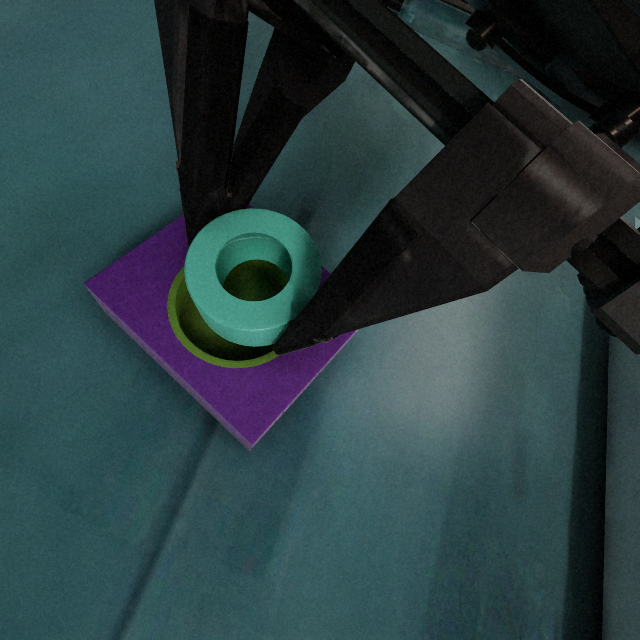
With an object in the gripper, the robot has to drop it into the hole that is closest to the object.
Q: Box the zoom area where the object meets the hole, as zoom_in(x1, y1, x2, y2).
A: zoom_in(130, 150, 450, 470)
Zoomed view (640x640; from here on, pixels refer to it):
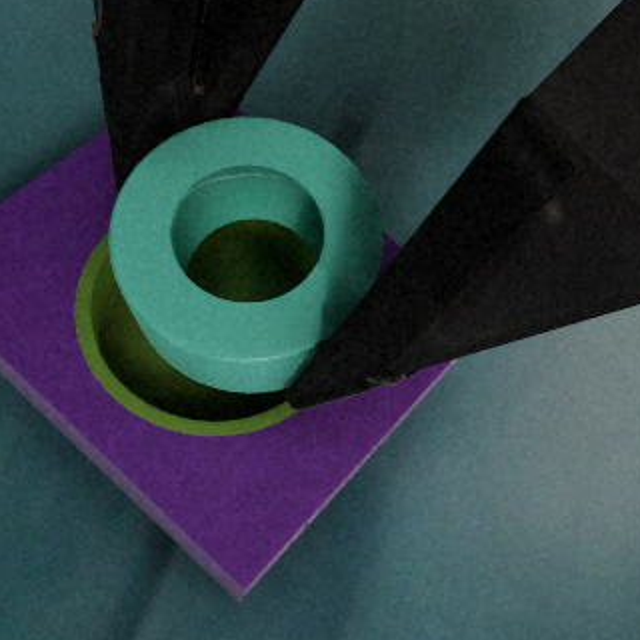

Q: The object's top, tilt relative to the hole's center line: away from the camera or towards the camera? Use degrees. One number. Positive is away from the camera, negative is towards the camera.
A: -4

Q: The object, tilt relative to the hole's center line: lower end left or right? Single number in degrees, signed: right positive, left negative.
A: 5

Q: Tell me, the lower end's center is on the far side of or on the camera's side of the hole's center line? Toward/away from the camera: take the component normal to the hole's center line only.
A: Far side

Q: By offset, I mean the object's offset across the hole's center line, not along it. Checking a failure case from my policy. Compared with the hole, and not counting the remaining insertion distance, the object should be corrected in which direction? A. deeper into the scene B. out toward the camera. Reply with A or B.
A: B

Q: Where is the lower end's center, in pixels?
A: [253, 278]

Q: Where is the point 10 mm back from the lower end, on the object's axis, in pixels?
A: [251, 255]

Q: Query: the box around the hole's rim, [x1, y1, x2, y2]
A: [90, 202, 335, 421]

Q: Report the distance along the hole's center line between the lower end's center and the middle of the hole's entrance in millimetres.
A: 6 mm

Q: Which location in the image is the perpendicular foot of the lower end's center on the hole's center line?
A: [217, 291]

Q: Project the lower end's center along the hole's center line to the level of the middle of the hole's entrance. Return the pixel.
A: [252, 293]

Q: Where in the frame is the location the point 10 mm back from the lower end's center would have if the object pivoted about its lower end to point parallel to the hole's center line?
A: [256, 251]
